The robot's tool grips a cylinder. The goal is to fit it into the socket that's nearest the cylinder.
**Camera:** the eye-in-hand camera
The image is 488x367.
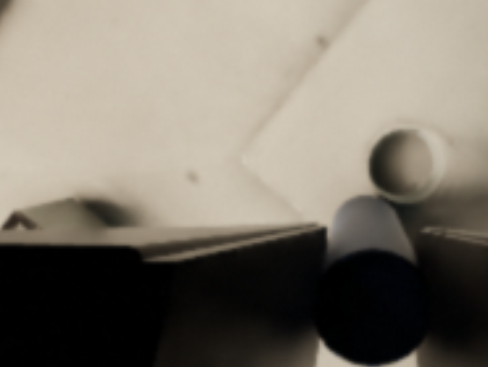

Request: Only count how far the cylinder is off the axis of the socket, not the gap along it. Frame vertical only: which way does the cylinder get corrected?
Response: Toward the top

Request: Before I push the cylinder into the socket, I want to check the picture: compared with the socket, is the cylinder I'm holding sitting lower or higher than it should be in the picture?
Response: lower

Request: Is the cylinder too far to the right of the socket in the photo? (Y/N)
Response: N
